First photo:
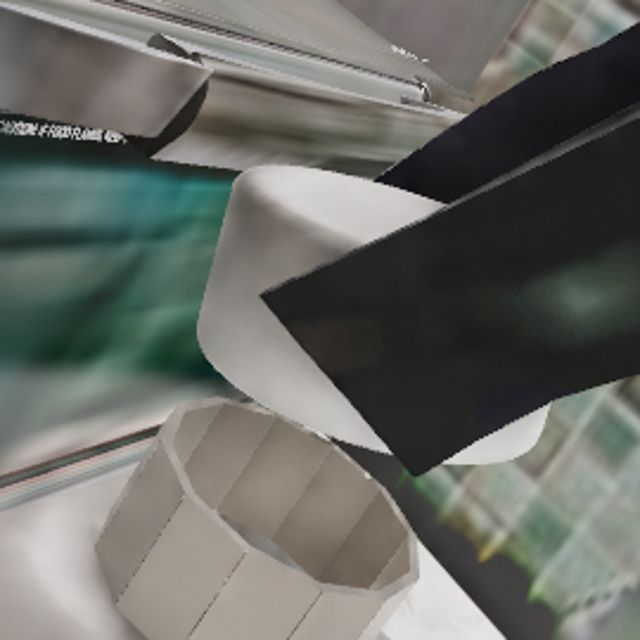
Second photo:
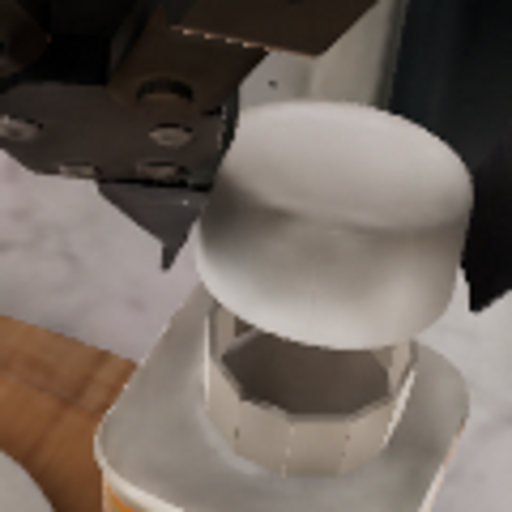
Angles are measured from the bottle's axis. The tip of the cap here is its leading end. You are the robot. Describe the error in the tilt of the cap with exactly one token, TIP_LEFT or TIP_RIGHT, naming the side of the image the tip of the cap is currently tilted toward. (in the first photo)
TIP_RIGHT
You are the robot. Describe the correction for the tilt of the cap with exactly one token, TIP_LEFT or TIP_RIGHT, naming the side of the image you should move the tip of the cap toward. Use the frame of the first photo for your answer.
TIP_LEFT
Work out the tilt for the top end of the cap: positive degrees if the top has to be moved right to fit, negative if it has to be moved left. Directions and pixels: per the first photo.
+15°
